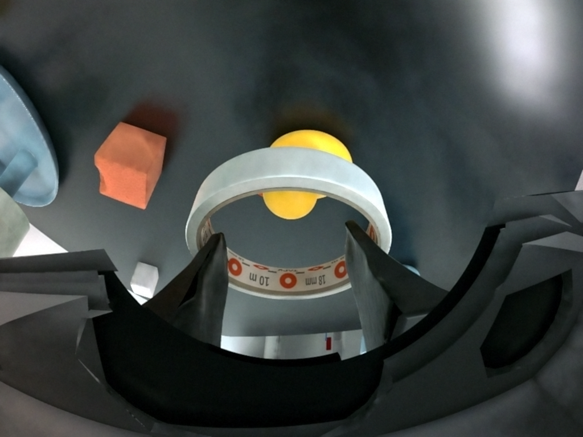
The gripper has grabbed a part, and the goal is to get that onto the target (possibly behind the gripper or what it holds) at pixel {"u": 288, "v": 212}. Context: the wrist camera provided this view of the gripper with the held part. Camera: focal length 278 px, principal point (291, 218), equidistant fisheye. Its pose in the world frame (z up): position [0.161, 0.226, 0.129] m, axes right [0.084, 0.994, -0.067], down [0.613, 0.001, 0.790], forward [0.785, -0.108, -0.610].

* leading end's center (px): (289, 225)
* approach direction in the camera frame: [0.07, -0.79, 0.61]
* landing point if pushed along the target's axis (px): (290, 212)

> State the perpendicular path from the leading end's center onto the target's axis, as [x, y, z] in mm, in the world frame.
[0.0, -0.7, 0.0]

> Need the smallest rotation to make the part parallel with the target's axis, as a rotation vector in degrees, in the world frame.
[3, 4, 0]

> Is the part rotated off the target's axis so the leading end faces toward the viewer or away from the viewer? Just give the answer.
away

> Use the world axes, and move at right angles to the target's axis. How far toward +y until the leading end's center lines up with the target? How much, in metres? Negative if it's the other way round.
-0.0007

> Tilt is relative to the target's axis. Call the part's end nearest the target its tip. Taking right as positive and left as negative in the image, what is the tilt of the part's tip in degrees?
-3°

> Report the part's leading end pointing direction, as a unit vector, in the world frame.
[0.07, -0.06, -1.00]
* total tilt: 5°
